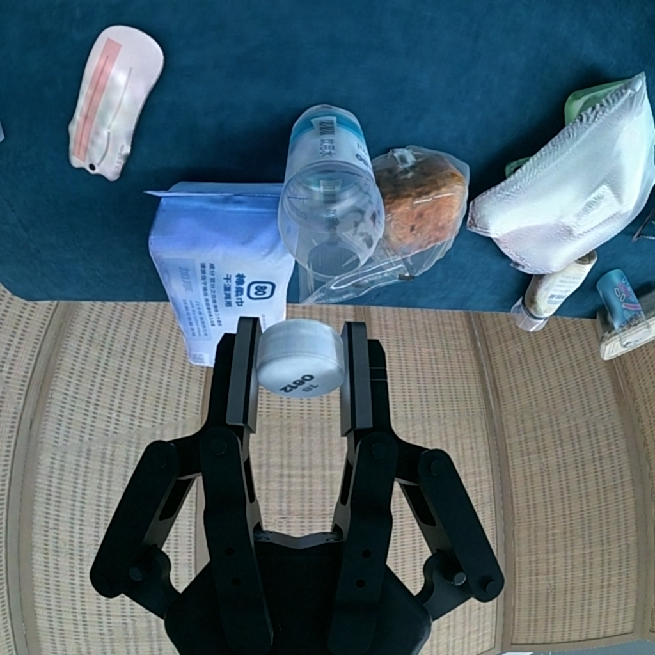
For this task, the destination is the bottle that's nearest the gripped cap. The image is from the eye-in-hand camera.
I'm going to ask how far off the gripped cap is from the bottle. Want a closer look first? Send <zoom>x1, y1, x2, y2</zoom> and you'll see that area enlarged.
<zoom>200, 180, 420, 400</zoom>
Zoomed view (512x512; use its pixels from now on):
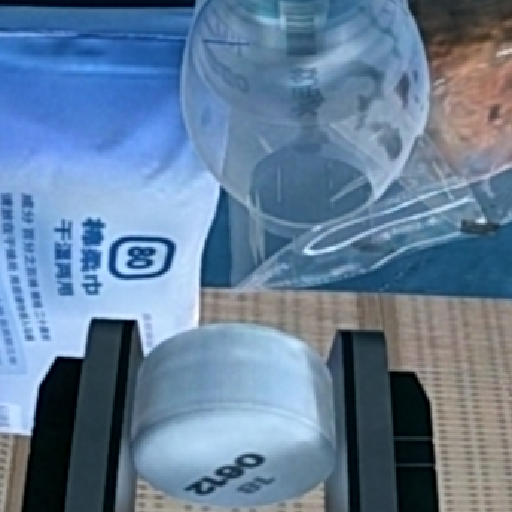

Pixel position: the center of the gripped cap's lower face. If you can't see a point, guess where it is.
[234, 379]

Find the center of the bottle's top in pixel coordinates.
[313, 248]

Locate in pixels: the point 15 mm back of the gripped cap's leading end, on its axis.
[232, 463]

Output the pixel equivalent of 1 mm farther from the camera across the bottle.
3.2

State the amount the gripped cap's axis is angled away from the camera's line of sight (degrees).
56°

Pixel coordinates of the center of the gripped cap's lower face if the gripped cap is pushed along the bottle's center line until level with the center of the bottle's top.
[237, 215]

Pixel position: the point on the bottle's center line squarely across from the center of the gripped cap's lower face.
[320, 405]

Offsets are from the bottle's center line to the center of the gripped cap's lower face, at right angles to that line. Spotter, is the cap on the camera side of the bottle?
Yes

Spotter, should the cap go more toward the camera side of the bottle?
No

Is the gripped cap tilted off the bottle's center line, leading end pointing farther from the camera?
Yes

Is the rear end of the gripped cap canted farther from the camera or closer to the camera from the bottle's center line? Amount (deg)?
Closer, 7°

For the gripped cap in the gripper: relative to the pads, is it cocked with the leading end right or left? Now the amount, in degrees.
0°

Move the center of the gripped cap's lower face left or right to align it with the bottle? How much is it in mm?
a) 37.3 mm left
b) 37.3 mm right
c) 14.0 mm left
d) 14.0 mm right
d

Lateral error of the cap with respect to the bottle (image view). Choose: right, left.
Left
